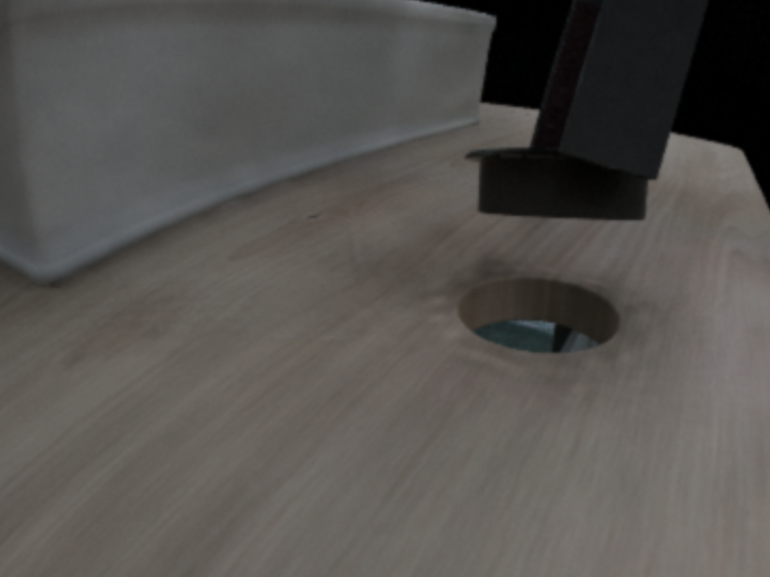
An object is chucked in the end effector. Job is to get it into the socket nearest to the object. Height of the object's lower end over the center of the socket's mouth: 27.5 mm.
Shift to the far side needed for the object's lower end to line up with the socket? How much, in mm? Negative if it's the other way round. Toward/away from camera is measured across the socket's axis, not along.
-0.1
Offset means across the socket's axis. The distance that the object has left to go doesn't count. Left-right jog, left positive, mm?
2.8 mm
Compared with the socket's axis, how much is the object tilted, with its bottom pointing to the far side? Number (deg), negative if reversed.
-14
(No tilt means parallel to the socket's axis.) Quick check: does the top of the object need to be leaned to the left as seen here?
No.
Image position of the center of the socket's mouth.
(539, 309)
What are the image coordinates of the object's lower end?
(561, 214)
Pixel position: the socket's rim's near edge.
(533, 351)
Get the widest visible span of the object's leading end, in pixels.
168
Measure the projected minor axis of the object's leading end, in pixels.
7
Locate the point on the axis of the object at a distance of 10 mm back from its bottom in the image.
(563, 175)
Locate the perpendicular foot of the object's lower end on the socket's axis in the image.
(550, 213)
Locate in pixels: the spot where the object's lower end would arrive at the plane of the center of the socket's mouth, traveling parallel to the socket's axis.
(549, 310)
